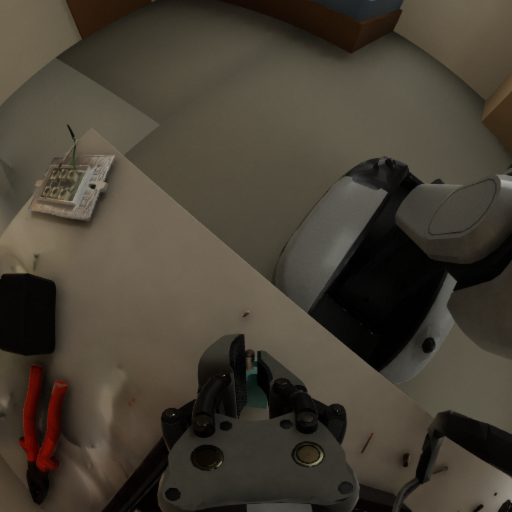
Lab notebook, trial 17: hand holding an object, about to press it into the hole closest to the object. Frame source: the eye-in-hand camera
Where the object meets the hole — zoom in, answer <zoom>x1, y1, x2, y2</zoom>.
<zoom>190, 310, 290, 410</zoom>
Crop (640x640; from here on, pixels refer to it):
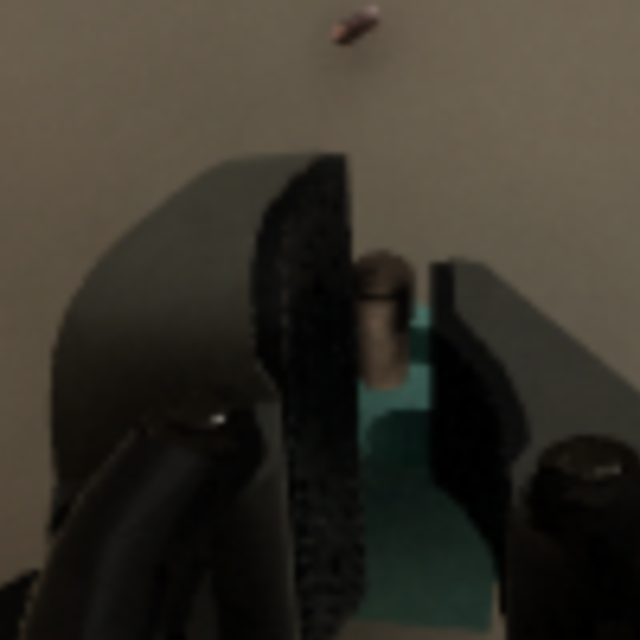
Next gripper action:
Tilt the object's back end 3° right, pivoting on its leading end. Move the object 3.7 mm right. Then slide it straight in.
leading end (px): [383, 379]
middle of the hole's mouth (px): [411, 437]
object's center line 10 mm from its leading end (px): [381, 310]
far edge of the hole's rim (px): [413, 408]
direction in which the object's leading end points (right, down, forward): [0.01, 0.97, 0.25]
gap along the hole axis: 9.1 mm
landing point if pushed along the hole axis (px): [380, 437]
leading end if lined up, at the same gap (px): [415, 379]
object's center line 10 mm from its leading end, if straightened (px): [387, 310]
